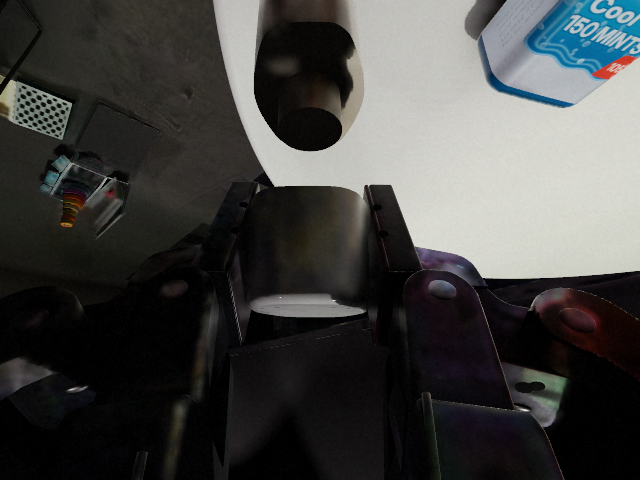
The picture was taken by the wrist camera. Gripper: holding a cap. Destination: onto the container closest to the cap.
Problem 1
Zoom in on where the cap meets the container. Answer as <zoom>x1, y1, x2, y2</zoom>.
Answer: <zoom>130, 30, 450, 350</zoom>
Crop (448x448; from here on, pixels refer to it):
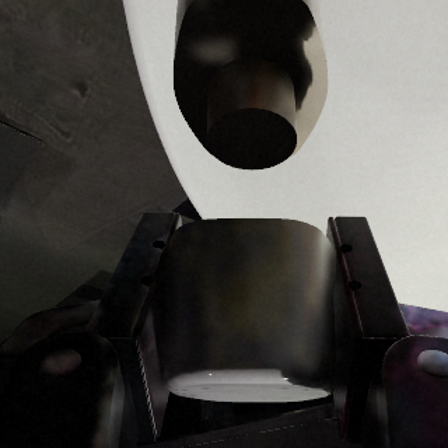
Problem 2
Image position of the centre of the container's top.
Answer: (253, 142)
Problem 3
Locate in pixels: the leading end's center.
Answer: (252, 269)
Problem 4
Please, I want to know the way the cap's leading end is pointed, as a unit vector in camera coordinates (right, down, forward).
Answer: [0.00, -0.96, 0.28]
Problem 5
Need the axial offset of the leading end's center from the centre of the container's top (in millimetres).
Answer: 25.7 mm
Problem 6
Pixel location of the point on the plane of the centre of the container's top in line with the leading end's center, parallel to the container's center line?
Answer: (251, 158)
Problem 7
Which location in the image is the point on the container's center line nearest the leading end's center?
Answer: (254, 257)
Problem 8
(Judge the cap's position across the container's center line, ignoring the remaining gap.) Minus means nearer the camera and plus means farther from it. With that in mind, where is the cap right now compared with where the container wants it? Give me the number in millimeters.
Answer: +5.0 mm
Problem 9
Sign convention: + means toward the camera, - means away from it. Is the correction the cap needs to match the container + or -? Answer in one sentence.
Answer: The correction is +.
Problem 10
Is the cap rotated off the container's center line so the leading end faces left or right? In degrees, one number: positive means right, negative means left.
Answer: +1
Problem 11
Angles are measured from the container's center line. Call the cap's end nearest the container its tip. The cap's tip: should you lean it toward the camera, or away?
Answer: away
